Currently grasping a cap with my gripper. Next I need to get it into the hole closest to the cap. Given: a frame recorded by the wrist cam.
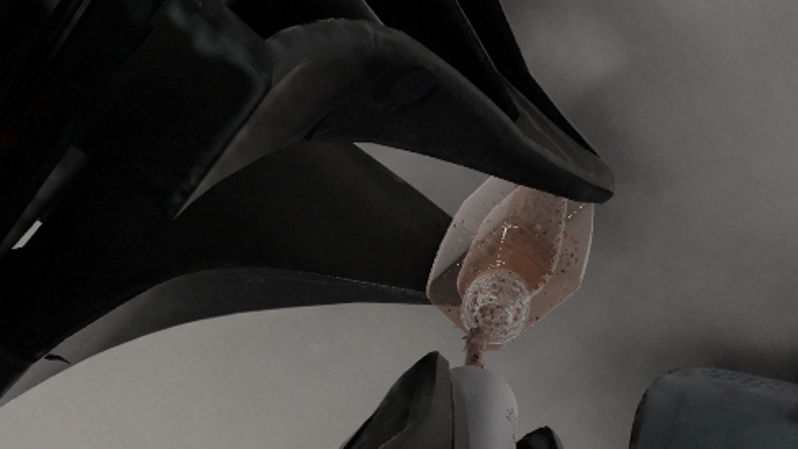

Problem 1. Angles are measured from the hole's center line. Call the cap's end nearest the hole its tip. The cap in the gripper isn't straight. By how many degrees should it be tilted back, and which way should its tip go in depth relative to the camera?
9°, tip toward the camera

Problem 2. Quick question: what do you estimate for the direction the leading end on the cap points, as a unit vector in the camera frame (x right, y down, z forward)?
[0.10, -0.44, 0.89]

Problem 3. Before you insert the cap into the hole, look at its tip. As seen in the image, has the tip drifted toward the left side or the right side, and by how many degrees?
The left side, 5 degrees

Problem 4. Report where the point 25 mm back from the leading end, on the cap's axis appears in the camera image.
(471, 406)

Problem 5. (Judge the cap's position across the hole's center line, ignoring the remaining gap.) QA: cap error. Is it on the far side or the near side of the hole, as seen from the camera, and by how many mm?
Far side, 2 mm

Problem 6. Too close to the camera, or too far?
Too far.

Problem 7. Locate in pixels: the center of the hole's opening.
(492, 319)

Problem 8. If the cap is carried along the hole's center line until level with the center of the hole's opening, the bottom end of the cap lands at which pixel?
(480, 325)

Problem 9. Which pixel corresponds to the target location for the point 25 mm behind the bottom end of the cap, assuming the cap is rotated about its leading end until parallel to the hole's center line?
(452, 422)

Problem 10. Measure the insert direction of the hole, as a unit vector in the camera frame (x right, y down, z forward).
[0.21, -0.54, 0.81]
